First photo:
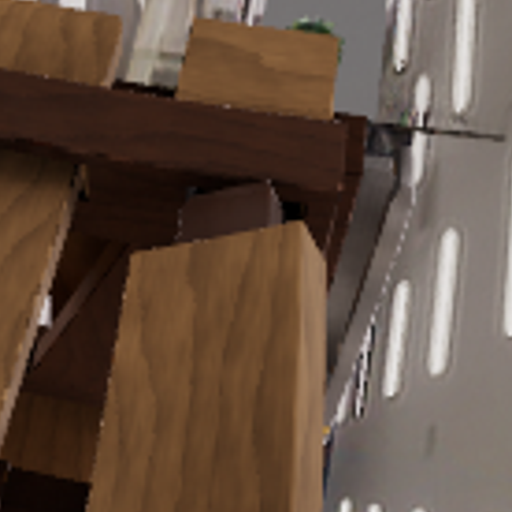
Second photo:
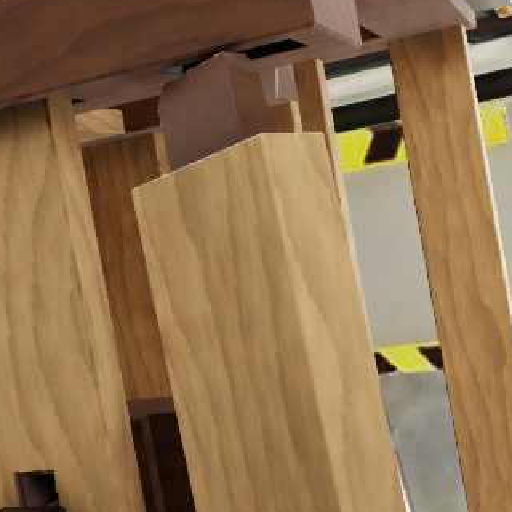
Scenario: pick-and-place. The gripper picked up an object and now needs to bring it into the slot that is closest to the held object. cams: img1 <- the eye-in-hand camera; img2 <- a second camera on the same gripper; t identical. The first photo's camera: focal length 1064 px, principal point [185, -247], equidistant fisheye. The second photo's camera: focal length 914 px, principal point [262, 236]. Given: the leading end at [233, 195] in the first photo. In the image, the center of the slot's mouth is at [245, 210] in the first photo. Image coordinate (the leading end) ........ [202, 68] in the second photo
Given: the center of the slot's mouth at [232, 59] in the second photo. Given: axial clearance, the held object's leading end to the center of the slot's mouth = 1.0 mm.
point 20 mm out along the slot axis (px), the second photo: [263, 238]

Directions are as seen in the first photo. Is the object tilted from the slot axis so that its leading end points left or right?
left

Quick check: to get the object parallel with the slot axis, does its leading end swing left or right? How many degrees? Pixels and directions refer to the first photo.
right, 4°
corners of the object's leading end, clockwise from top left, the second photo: [155, 85], [220, 48], [252, 50], [186, 86]

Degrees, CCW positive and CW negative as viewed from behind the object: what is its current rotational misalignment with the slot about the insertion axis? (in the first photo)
26°

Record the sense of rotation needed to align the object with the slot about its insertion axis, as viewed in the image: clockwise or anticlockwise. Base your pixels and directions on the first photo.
clockwise
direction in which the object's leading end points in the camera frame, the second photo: [-0.21, -0.97, 0.09]
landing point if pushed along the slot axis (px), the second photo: [200, 58]
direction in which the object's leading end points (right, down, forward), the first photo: [0.10, -0.43, 0.90]

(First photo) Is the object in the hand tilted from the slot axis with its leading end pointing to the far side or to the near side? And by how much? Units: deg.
far side, 5°

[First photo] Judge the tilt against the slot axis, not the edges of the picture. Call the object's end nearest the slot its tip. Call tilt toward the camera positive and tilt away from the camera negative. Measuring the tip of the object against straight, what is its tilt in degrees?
-5°
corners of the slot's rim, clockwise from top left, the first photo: [192, 189], [303, 206], [297, 230], [189, 214]
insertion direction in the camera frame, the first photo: [0.17, -0.50, 0.85]

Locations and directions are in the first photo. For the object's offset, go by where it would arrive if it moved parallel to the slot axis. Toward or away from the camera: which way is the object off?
Toward the camera

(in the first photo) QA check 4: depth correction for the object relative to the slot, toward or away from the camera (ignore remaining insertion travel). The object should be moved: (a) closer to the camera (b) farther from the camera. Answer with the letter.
b
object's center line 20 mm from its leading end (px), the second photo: [241, 252]
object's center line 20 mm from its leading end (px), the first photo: [222, 323]
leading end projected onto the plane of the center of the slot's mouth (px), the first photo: [234, 189]
